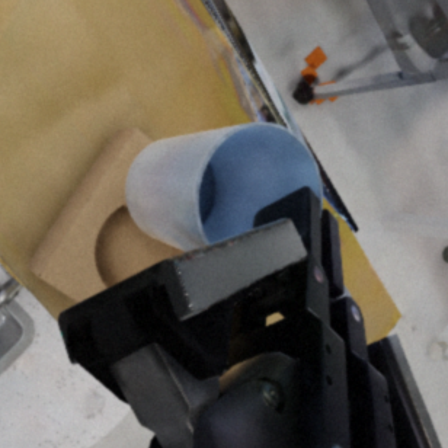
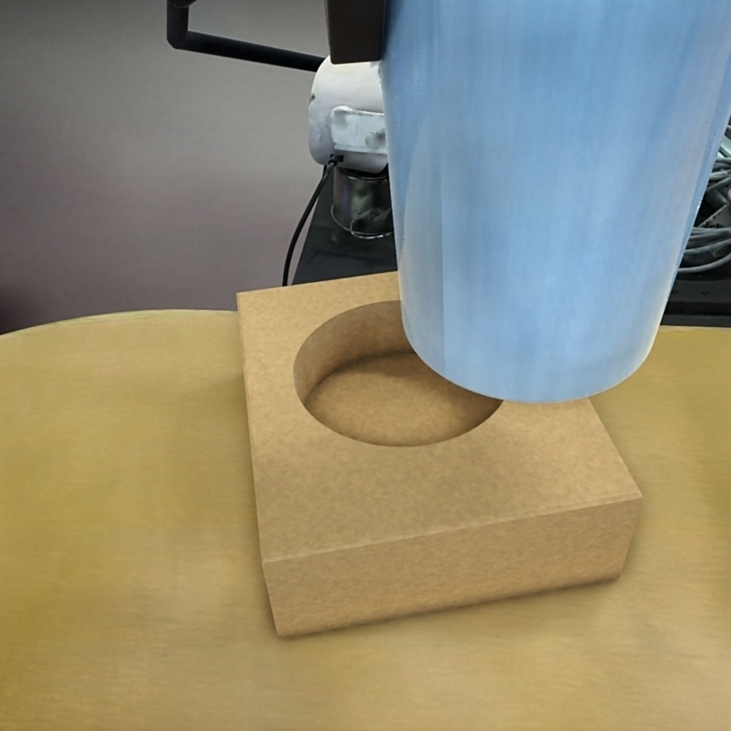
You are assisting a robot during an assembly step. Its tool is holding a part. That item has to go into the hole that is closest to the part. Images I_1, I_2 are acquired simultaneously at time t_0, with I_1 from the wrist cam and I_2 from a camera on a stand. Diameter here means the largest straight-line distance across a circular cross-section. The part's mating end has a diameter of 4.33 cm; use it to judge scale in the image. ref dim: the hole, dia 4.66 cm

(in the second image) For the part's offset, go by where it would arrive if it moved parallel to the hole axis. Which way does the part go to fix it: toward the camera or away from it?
Away from the camera, 18 mm.
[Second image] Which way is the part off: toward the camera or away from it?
Toward the camera, 18 mm.
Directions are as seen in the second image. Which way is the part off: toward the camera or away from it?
Toward the camera, 18 mm.
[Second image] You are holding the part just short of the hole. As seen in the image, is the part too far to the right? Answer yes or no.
Yes
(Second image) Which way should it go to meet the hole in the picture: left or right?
Left
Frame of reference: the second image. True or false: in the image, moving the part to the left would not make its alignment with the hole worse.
True
